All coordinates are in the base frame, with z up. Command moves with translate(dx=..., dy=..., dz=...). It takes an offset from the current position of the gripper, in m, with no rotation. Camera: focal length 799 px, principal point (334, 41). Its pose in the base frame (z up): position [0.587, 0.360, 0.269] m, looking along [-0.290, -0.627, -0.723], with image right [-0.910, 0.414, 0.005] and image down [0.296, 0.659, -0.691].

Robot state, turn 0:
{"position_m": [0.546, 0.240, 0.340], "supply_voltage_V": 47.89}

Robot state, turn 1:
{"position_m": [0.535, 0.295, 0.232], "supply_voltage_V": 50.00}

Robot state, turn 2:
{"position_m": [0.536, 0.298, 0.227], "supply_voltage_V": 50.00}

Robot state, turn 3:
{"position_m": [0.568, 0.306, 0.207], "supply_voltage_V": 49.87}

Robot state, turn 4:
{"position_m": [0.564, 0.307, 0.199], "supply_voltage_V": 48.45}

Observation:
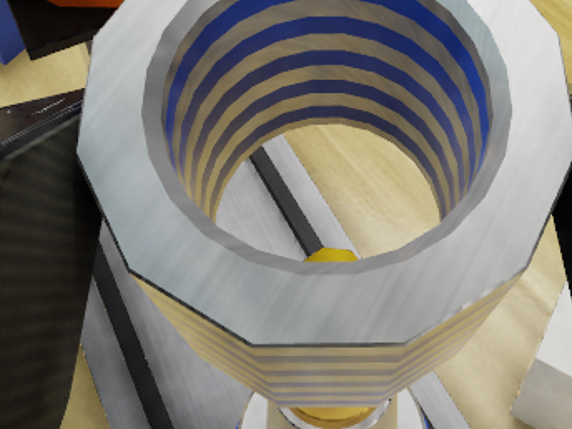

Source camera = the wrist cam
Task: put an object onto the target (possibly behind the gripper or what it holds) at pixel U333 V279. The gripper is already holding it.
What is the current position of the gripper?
[0.564, 0.307, 0.199]
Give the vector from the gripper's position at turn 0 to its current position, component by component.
[0.018, 0.067, -0.141]
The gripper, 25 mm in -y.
translate(dx=0.000, dy=-0.025, dz=0.000)
